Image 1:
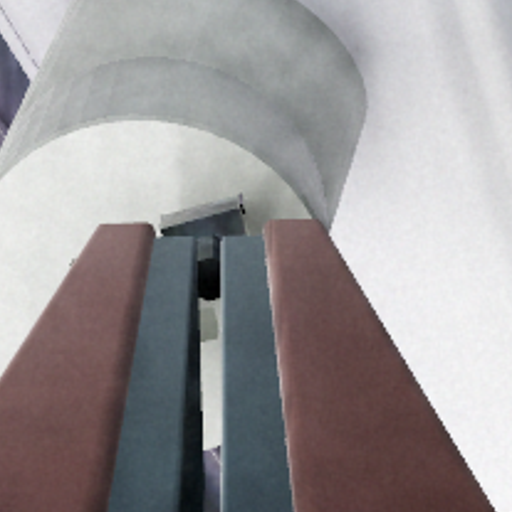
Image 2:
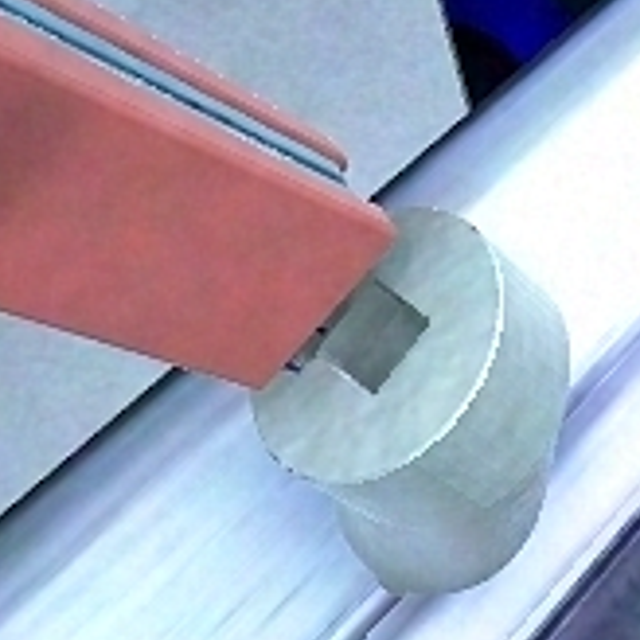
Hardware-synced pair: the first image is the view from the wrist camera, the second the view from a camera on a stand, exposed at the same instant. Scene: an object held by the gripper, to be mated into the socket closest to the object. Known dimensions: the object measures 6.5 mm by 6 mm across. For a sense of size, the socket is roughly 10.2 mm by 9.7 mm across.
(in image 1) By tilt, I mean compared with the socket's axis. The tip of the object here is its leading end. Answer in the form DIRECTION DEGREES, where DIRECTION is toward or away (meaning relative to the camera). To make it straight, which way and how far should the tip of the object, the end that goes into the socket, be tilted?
toward 6

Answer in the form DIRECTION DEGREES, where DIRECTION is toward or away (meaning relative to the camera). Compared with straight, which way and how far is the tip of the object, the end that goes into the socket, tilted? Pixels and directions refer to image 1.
away 6

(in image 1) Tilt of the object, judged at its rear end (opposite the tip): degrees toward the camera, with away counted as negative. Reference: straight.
6°

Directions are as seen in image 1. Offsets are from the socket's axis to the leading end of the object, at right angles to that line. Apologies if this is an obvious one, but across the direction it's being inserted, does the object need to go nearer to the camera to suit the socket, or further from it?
further

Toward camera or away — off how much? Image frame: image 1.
6.9 mm toward the camera.

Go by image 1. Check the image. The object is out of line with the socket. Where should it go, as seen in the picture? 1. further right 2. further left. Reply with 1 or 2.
2

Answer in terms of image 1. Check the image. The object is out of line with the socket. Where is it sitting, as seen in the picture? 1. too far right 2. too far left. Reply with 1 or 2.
1
